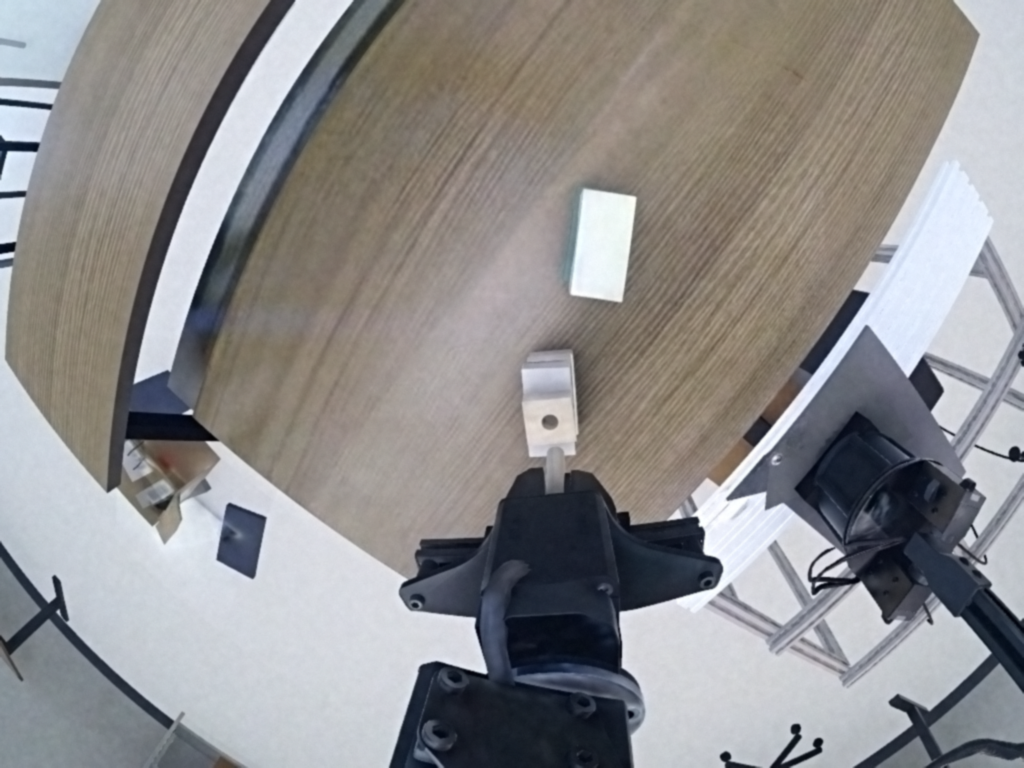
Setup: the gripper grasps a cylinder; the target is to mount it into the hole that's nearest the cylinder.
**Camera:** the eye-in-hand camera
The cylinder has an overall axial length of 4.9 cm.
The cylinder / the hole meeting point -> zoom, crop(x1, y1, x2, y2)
crop(490, 390, 610, 510)
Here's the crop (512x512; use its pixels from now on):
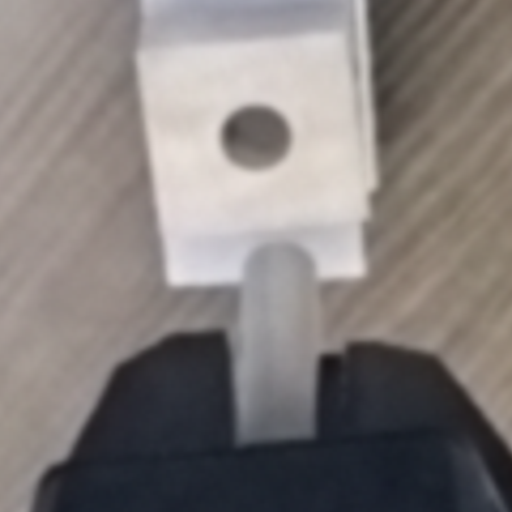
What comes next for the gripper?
Tilt the cylinder's tail end 7 degrees toward the camera, pivoting on its leading end. Shift the cylinder 3.5 mm left and 3.9 mm away from the camera. Then push it straight in.
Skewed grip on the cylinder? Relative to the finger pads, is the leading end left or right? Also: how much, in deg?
0 degrees
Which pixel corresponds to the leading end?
(279, 273)
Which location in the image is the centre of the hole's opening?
(256, 138)
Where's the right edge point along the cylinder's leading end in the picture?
(317, 274)
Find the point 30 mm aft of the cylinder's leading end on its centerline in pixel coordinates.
(285, 433)
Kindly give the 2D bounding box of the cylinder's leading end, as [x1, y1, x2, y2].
[241, 241, 317, 305]
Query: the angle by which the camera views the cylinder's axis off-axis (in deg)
33 degrees
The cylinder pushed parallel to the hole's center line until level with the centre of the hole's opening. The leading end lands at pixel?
(281, 113)
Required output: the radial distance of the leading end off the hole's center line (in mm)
5.3 mm
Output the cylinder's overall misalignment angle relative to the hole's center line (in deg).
7 degrees
